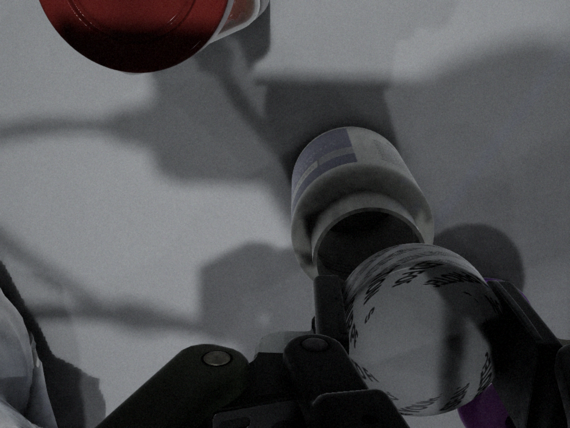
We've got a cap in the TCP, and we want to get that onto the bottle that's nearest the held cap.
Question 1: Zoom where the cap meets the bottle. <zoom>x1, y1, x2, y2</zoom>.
<zoom>240, 108, 560, 428</zoom>
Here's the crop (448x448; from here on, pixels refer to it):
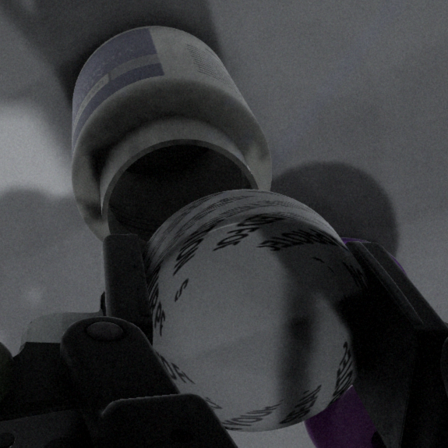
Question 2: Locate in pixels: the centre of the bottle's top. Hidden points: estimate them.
[181, 214]
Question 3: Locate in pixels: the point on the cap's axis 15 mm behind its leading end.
[254, 325]
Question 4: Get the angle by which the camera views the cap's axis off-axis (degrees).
26°
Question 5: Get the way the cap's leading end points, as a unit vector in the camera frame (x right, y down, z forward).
[0.02, -0.27, 0.96]
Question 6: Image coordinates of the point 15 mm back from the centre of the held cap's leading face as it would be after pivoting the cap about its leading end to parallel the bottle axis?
[255, 331]
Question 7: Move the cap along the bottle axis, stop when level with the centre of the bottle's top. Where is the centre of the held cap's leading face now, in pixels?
[218, 228]
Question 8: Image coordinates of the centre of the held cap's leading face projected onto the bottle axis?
[197, 273]
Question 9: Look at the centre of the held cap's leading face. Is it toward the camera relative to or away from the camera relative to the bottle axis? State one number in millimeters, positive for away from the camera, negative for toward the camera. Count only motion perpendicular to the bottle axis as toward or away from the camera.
5
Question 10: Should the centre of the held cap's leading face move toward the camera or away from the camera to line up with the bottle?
Toward
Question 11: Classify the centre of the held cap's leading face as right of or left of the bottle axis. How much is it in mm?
Right, 7 mm
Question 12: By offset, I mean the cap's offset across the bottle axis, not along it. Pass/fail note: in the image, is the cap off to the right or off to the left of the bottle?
Off to the right
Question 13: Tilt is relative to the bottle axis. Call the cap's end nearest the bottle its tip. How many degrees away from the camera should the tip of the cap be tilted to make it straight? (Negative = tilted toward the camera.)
-4°
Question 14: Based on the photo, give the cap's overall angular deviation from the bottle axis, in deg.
4°
